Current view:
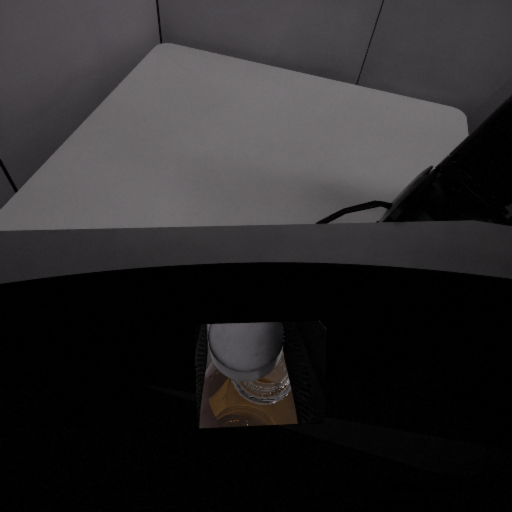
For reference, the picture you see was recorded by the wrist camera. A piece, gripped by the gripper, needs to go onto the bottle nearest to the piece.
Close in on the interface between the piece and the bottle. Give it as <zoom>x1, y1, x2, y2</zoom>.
<zoom>160, 270, 330, 440</zoom>
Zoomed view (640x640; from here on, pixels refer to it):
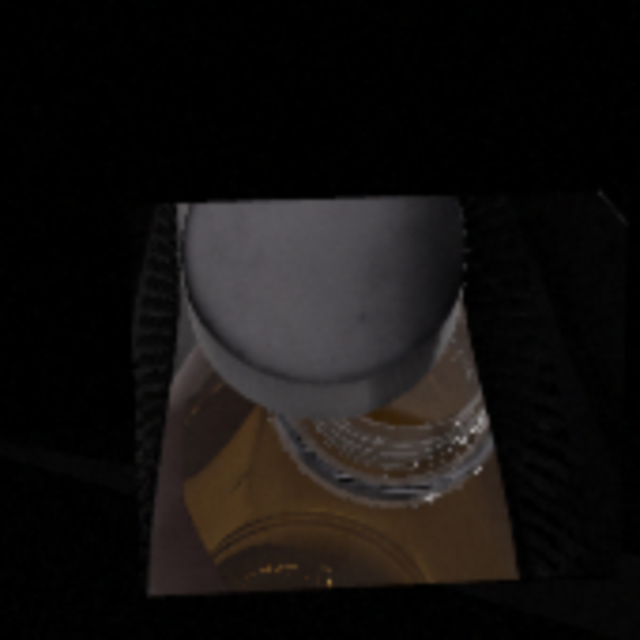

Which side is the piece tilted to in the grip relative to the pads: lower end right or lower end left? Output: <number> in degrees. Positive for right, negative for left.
1

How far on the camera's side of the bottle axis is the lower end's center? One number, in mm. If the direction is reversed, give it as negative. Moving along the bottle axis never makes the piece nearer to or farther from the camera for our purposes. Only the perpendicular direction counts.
-0.9

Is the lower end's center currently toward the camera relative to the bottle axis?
no

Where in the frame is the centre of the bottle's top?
[400, 331]

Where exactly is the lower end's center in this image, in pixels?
[324, 284]

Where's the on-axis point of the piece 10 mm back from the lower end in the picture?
[323, 248]

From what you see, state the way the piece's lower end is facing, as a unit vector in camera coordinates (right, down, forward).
[-0.02, 0.57, 0.82]

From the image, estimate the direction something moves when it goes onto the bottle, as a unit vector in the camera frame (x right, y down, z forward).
[-0.09, 0.60, 0.80]

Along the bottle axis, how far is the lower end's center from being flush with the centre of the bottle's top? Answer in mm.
5.5 mm

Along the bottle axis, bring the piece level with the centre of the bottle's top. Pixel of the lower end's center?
[321, 304]

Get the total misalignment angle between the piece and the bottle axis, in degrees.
4°
